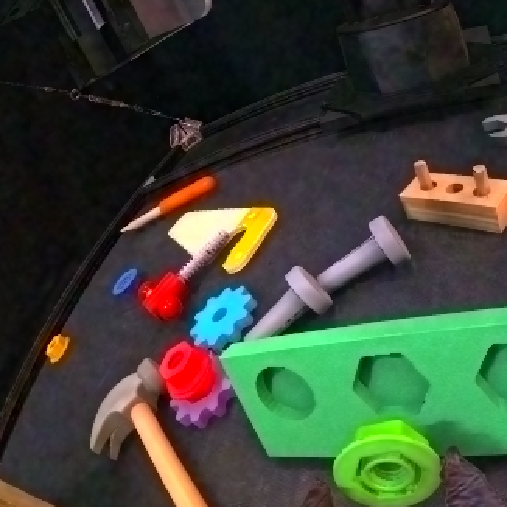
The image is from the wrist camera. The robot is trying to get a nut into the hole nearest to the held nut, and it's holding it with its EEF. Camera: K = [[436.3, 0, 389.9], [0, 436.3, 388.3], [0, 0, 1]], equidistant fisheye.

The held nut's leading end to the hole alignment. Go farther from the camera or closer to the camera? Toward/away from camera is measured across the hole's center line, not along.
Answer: closer
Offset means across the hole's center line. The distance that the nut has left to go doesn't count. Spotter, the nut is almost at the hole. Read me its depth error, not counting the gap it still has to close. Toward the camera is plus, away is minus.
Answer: -2 mm
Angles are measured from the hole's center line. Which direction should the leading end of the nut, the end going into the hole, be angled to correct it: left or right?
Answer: right
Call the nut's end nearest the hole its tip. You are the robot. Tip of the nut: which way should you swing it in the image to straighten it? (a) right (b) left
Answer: a
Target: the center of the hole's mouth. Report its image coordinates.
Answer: (390, 386)
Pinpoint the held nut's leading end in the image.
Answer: (388, 448)
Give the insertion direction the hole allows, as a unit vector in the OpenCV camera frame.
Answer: [0.25, -0.57, 0.78]
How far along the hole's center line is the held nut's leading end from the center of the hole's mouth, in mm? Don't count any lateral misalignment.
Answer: 29 mm
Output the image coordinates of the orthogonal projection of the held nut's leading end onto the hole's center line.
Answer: (368, 436)
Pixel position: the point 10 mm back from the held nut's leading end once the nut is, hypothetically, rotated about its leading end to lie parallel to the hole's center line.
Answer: (380, 469)
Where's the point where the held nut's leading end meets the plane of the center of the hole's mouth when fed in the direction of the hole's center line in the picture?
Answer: (407, 398)
